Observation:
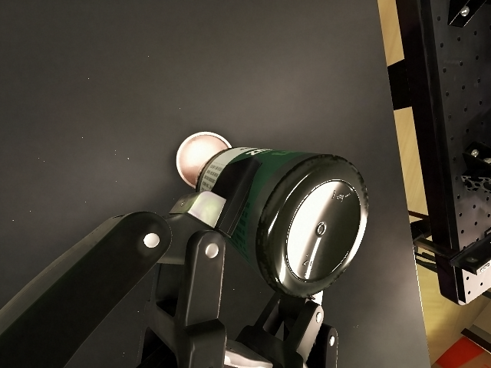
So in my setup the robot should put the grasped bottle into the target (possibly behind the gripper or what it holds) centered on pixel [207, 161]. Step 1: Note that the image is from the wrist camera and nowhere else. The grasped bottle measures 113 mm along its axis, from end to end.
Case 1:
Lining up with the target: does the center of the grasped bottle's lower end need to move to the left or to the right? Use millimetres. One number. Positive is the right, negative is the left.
-11.9
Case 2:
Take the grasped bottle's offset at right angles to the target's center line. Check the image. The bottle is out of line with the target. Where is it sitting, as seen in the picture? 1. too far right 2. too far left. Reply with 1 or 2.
1
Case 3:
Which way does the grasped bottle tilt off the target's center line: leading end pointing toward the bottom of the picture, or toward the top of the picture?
Up
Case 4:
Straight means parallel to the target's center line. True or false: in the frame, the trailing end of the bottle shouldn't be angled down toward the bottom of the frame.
True
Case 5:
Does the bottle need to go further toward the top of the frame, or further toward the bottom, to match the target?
Further toward the top
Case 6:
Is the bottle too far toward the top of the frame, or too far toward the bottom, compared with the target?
Too far toward the bottom
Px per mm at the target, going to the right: 1.1
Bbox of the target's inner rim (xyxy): [178, 134, 233, 188]
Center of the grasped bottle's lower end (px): (221, 181)
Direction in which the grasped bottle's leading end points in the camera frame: [-0.49, -0.19, 0.85]
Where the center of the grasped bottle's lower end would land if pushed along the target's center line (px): (220, 180)
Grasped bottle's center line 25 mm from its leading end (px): (234, 187)
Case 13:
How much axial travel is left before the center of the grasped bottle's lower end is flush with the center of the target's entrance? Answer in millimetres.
Hard to tell from nearly end-on: roughly 0 to 14 mm. A side view would settle it.
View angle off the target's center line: 4 degrees
